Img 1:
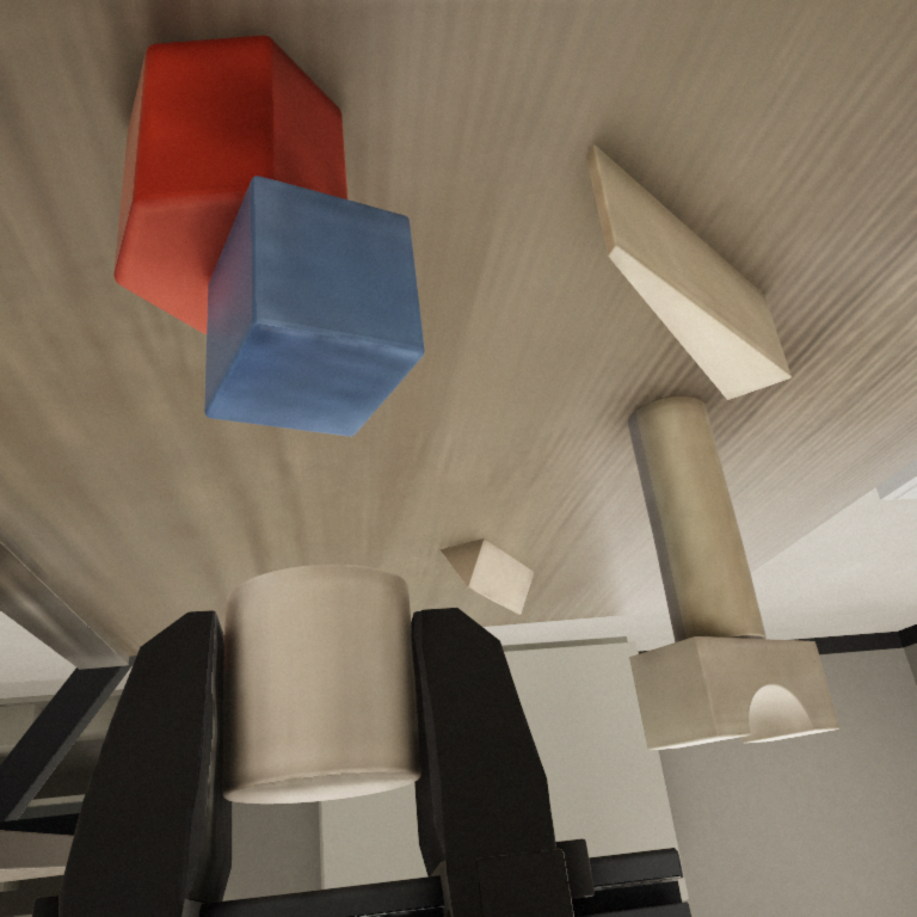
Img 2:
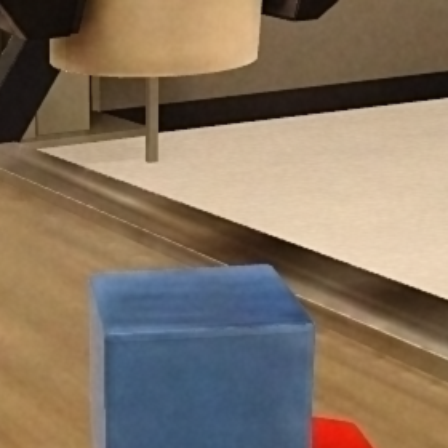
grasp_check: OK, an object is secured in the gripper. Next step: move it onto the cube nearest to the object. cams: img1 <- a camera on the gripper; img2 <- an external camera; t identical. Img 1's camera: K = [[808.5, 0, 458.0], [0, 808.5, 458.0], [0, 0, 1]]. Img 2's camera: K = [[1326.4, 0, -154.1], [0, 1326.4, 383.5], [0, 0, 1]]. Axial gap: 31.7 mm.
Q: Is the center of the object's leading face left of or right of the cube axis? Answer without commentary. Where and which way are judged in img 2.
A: left

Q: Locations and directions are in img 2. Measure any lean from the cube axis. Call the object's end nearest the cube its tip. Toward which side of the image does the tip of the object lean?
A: Left

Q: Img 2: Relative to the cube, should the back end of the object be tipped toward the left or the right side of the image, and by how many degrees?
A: Toward the left side, 2 degrees

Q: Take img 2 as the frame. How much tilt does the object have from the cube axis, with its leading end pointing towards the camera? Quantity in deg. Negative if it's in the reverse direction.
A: -2

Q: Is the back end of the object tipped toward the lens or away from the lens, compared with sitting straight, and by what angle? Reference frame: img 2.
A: Toward the lens, 2°

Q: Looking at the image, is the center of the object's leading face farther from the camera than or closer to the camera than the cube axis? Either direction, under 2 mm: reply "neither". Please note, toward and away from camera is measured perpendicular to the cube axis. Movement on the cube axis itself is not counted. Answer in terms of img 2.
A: farther

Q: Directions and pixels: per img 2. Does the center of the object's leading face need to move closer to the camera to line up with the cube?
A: yes
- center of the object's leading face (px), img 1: (319, 597)
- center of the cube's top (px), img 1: (311, 388)
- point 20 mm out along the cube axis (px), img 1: (315, 499)
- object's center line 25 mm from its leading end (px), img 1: (324, 757)
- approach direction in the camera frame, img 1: [-0.11, -0.90, 0.43]
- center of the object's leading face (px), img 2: (151, 59)
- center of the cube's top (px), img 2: (194, 294)
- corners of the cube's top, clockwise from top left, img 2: (85, 270), (273, 261), (323, 322), (104, 332)
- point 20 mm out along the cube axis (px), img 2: (196, 154)
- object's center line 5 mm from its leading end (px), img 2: (152, 23)
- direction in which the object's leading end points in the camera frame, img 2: [0.06, 0.92, 0.38]
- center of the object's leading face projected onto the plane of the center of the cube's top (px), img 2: (150, 273)
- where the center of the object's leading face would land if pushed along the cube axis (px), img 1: (312, 426)
